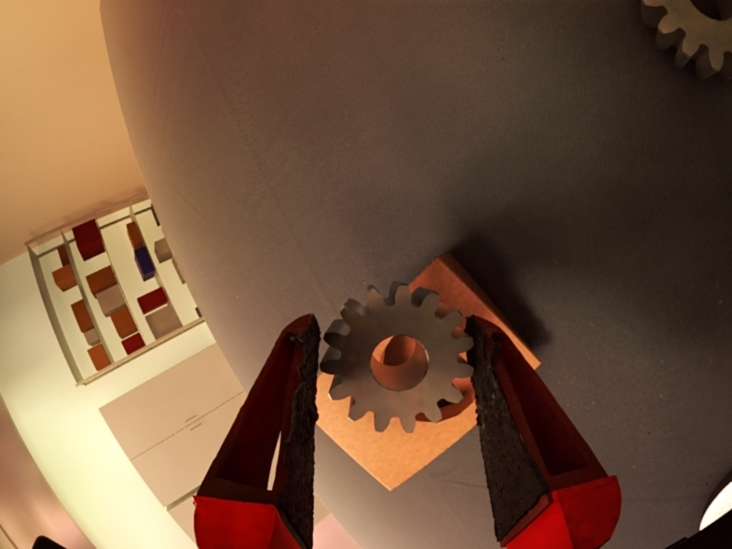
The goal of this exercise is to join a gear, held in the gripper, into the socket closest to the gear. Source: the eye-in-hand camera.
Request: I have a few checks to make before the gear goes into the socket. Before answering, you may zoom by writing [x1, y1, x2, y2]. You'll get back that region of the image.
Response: [170, 220, 450, 500]
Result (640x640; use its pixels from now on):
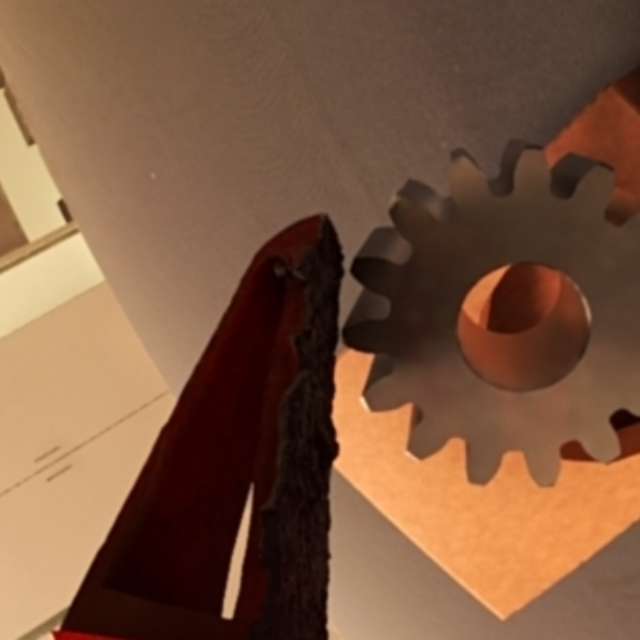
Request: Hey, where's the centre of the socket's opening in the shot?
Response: (595, 352)
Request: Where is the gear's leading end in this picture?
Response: (508, 283)
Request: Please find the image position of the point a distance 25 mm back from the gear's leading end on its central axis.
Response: (523, 328)
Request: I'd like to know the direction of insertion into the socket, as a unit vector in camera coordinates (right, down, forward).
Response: [0.19, 0.00, 0.98]
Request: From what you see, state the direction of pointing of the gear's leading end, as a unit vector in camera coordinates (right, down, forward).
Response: [0.01, -0.01, 1.00]
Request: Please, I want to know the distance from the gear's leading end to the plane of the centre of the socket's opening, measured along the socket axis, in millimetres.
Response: 21.7 mm
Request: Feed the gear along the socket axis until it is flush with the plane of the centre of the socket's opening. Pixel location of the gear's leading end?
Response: (522, 258)
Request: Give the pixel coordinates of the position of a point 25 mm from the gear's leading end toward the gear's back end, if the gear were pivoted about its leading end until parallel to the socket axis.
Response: (484, 326)
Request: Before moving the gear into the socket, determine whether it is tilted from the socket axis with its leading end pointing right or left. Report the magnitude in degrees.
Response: Left, 10 deg
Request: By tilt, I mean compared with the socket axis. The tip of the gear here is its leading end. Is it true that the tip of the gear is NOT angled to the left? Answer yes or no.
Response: no
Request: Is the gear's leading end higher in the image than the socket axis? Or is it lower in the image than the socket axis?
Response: Higher
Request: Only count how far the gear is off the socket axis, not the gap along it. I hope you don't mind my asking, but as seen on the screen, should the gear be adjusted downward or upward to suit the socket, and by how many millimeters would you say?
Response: Downward, 16.6 mm
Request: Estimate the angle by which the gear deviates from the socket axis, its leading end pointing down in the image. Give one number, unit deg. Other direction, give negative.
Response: 0
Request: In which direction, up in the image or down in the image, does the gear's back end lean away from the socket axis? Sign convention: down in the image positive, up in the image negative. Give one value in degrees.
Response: 0
